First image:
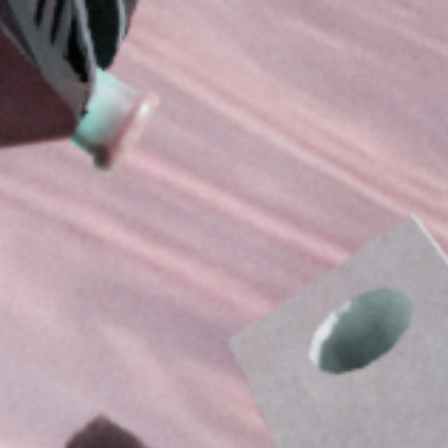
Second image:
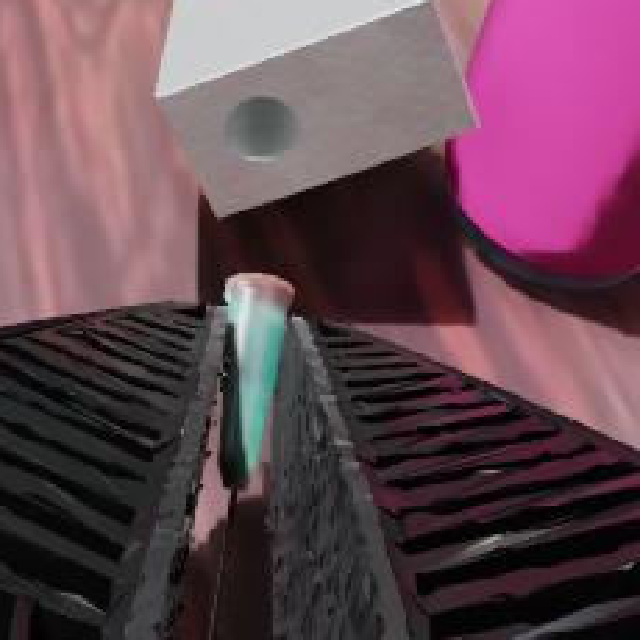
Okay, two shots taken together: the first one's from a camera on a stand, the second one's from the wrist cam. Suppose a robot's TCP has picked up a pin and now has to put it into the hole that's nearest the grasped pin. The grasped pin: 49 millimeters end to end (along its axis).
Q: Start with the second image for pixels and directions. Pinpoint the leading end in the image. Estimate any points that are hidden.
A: (259, 288)

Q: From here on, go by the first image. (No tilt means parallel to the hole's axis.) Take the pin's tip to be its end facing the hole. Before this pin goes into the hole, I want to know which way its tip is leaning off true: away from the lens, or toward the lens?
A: Toward the lens

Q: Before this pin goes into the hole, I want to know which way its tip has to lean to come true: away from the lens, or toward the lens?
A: Away from the lens

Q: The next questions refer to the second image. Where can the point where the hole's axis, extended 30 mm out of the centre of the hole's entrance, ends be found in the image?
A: (263, 289)

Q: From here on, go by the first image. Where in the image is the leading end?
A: (133, 136)

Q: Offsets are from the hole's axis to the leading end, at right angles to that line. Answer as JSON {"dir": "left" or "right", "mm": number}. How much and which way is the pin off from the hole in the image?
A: {"dir": "left", "mm": 4.7}

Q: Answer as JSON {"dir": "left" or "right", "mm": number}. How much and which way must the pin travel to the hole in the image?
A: {"dir": "right", "mm": 4.7}

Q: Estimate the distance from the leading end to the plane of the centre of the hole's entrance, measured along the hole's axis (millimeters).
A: 23.1 mm

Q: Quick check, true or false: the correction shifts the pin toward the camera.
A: True

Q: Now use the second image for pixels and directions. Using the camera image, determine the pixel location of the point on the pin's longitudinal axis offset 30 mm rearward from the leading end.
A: (222, 581)

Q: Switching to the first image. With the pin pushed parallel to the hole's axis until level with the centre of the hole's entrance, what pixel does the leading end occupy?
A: (299, 351)

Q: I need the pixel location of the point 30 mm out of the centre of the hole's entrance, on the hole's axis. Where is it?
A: (140, 39)

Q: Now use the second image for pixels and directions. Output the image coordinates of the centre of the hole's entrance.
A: (262, 130)

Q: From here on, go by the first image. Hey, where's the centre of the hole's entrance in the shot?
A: (360, 330)

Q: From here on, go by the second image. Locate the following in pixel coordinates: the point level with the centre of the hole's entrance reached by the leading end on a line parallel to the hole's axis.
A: (259, 169)
